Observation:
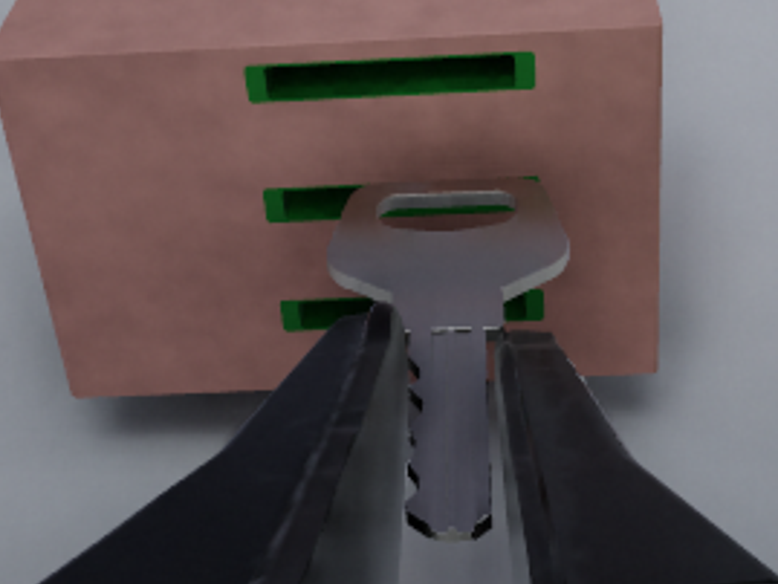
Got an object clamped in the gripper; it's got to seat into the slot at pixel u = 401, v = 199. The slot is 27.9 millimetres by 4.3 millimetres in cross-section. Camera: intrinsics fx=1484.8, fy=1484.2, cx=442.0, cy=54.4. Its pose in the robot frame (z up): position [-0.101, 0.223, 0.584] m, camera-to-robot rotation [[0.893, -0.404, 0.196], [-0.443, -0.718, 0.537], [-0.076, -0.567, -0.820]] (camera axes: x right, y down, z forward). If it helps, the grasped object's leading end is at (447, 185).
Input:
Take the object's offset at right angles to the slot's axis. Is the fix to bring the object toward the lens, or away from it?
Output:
Away from the lens, 5.8 mm.
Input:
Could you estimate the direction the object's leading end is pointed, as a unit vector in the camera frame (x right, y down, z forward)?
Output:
[0.00, -0.50, 0.86]
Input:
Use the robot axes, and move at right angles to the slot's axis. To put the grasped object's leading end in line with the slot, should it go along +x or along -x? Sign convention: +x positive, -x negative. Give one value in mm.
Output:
-6.1
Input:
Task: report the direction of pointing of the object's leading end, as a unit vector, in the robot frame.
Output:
[0.38, 0.82, -0.42]
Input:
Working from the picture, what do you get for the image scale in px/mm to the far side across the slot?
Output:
6.9
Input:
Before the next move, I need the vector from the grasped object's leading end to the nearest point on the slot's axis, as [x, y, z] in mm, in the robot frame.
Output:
[-6.1, 0.4, -4.7]
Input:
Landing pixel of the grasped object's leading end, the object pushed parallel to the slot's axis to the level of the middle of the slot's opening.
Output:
(447, 160)
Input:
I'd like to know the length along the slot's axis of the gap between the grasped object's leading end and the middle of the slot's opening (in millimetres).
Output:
5.0 mm
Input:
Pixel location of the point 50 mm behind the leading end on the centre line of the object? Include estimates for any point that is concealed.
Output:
(447, 534)
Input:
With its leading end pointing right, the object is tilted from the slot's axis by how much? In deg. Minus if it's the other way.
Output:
0
